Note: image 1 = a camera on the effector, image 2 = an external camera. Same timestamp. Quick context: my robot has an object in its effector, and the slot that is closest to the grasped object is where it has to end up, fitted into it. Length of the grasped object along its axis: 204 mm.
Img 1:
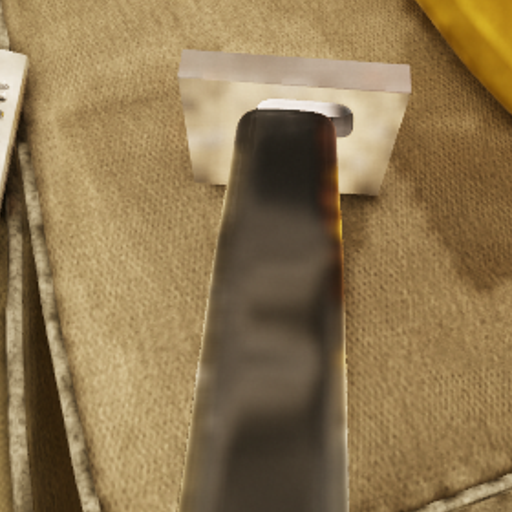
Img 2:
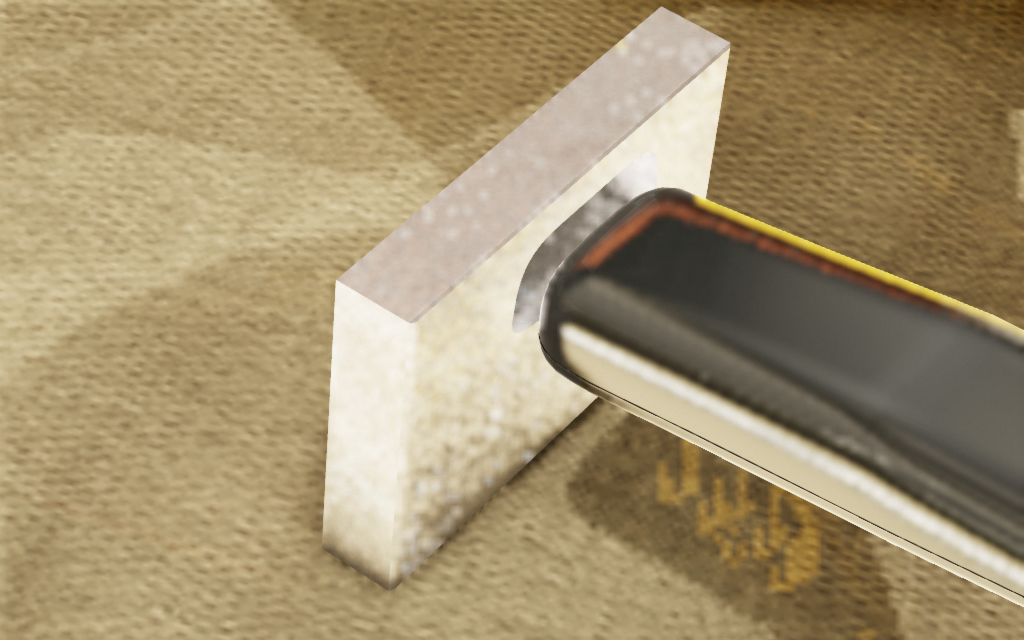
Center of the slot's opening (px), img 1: [303, 120]
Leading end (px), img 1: [287, 123]
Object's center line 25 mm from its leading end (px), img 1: [284, 165]
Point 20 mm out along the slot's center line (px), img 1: [301, 156]
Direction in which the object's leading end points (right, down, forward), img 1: [0.05, -0.85, 0.52]
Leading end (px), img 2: [590, 263]
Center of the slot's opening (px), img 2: [587, 240]
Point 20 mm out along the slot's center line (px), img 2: [679, 292]
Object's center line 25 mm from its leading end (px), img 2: [709, 317]
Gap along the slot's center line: 5.4 mm
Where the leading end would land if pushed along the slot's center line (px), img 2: [566, 249]
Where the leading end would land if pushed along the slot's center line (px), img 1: [287, 113]
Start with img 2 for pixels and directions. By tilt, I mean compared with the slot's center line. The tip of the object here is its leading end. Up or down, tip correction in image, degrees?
Up 5°
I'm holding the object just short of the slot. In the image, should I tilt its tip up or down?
Up
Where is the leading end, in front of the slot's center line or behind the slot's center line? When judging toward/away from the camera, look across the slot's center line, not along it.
In front
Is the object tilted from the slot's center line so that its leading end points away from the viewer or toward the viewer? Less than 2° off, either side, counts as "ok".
Away
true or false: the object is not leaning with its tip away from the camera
false
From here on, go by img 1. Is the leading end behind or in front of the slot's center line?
In front
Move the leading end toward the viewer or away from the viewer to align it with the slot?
Away
